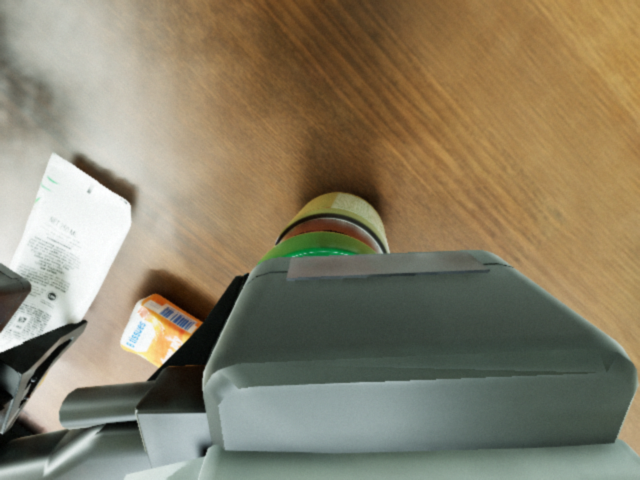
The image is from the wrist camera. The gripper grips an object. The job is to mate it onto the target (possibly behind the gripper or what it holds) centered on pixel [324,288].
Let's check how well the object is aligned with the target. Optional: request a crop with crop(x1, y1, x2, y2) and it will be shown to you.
crop(180, 180, 450, 450)
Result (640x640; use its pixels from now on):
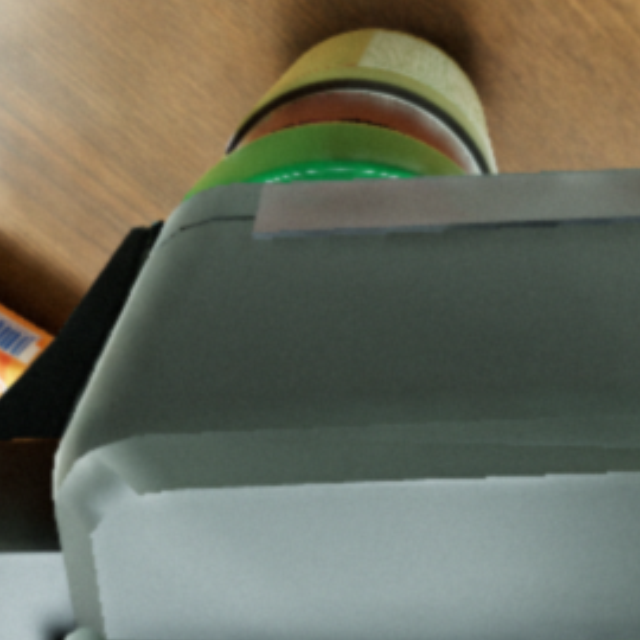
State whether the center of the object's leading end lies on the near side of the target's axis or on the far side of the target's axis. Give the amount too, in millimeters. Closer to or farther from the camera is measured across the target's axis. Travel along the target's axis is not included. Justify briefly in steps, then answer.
Leading end at (334, 287), target at (341, 257)
Gap along the axis ≈ 9.6 mm
Pushed straight on, it lands at (341, 263)
Its miss has a component of 5.4 px to the far side
Scale that way ≈ 4.37 px/mm
Offset = 5.4 / 4.37 = 1.2 mm
=> 1.2 mm to the far side
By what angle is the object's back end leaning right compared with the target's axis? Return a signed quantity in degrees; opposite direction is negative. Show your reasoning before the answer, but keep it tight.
Leading end at (334, 287)
10 mm back along its center line: (336, 316)
If it were straight, that would be at (327, 316)
The difference has a component of 9.2 px right
At about 5.65 px/mm, that's 9.2 / 5.65 = 1.6 mm
Its back end leans asin(1.6 / 10) = 9° that way, so its leading end points left
=> 9
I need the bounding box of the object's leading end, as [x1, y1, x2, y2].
[159, 121, 508, 429]
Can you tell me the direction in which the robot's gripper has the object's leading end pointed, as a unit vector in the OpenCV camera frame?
[-0.02, -0.34, 0.94]
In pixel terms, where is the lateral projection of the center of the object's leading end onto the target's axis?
(335, 281)
